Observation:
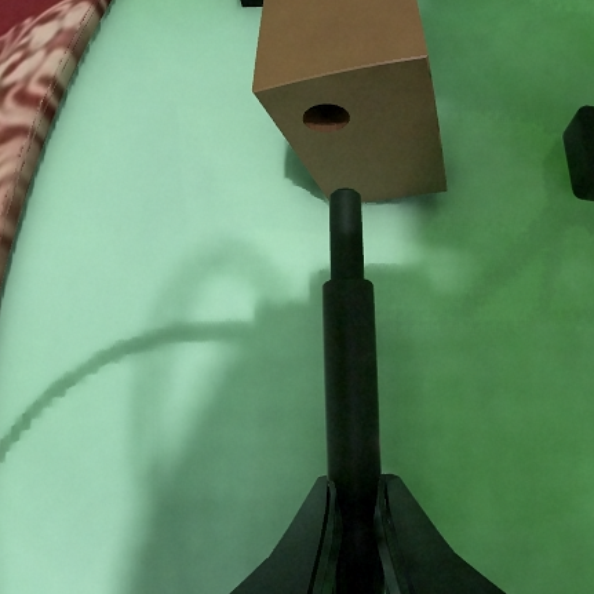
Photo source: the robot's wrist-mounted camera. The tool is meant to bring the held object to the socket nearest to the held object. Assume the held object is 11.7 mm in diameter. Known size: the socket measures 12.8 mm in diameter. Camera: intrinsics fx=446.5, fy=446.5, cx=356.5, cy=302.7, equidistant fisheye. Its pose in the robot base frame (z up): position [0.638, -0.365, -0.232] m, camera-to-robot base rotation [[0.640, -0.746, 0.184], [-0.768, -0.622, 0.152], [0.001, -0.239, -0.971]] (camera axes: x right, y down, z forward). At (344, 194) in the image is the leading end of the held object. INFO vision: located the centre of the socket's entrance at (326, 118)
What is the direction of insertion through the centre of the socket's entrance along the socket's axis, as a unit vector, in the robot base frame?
[0.74, 0.67, 0.00]
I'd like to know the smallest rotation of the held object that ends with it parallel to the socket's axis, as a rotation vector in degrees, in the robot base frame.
[-1, 1, 0]
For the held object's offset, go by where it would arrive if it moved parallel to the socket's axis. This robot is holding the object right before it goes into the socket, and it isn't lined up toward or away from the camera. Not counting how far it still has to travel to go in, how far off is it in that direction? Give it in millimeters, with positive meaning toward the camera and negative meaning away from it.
+2.0 mm
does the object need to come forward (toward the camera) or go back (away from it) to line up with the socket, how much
back, 2.0 mm
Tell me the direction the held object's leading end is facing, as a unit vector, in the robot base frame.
[0.75, 0.67, 0.01]
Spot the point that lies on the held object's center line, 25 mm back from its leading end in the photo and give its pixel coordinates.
(347, 294)
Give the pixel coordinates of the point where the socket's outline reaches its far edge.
(326, 132)
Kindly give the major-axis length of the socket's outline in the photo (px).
48
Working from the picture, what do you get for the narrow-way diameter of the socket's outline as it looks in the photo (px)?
28
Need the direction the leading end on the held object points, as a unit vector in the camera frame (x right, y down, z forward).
[-0.04, -0.97, 0.22]
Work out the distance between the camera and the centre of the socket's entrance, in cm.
12.4 cm
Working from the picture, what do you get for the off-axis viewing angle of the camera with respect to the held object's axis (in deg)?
63.0
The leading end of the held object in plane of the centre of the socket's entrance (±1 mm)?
No
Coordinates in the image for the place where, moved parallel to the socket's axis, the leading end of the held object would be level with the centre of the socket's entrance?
(342, 113)
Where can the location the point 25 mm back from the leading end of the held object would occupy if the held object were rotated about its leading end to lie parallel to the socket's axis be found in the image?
(348, 293)
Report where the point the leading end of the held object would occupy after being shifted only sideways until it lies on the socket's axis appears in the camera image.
(327, 198)
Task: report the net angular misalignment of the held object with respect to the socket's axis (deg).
0.9
